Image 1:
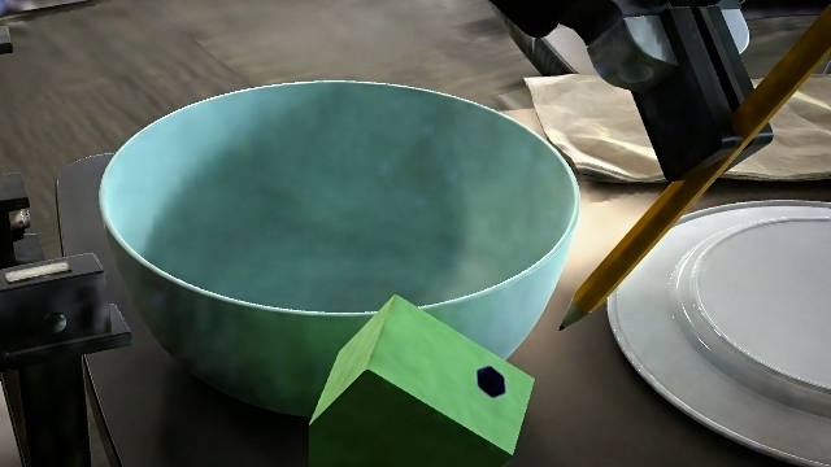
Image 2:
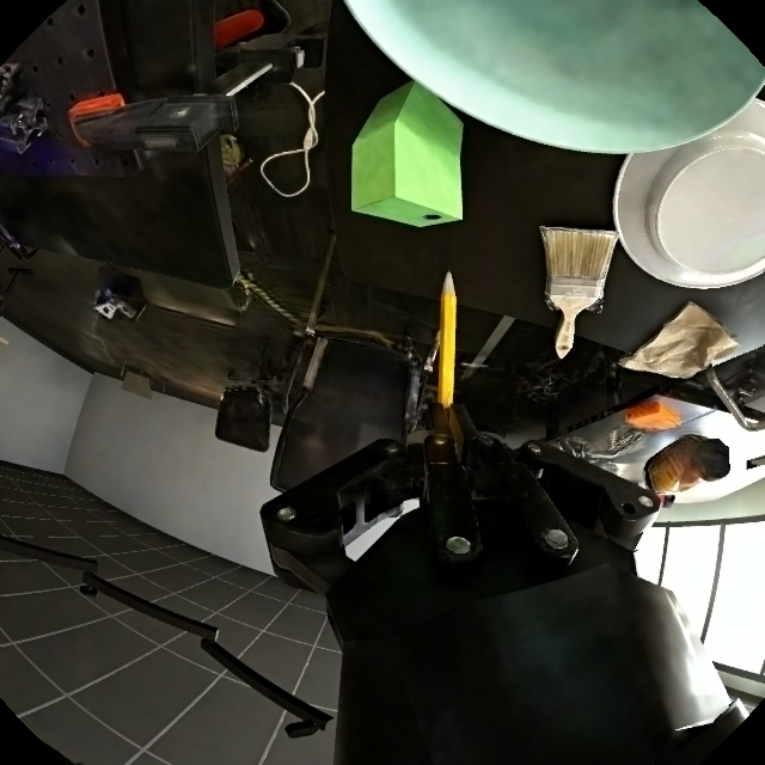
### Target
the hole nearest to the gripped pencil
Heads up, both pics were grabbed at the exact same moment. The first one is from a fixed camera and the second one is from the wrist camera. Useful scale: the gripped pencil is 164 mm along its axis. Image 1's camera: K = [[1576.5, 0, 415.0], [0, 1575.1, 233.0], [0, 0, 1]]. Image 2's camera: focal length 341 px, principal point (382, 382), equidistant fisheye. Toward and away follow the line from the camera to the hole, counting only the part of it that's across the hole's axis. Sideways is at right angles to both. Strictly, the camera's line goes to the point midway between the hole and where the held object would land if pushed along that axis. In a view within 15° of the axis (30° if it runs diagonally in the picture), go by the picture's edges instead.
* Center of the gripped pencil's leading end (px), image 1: (559, 330)
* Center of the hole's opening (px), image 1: (491, 381)
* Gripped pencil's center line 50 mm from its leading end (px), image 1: (656, 222)
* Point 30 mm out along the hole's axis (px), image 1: (548, 332)
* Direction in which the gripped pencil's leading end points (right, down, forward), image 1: [-0.43, 0.59, 0.69]
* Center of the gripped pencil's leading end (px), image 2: (448, 267)
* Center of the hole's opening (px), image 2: (431, 217)
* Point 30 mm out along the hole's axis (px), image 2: (432, 274)
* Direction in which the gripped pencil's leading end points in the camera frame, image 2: [0.02, -0.99, -0.12]
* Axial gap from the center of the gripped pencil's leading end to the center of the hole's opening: 26.1 mm
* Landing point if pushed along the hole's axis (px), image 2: (447, 217)
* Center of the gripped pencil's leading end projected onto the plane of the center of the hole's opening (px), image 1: (509, 372)

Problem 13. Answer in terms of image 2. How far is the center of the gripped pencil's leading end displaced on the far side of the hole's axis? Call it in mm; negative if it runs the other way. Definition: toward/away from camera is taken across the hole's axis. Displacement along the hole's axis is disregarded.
-0.3

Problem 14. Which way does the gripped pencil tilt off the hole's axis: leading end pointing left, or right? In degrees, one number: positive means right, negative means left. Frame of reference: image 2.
0

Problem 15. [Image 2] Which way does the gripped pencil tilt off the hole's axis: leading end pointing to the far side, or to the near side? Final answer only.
Far side

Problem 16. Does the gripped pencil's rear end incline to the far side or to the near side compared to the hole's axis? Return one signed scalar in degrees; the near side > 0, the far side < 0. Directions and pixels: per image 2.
5

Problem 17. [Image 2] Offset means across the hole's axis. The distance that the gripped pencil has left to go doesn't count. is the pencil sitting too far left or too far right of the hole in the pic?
too far right
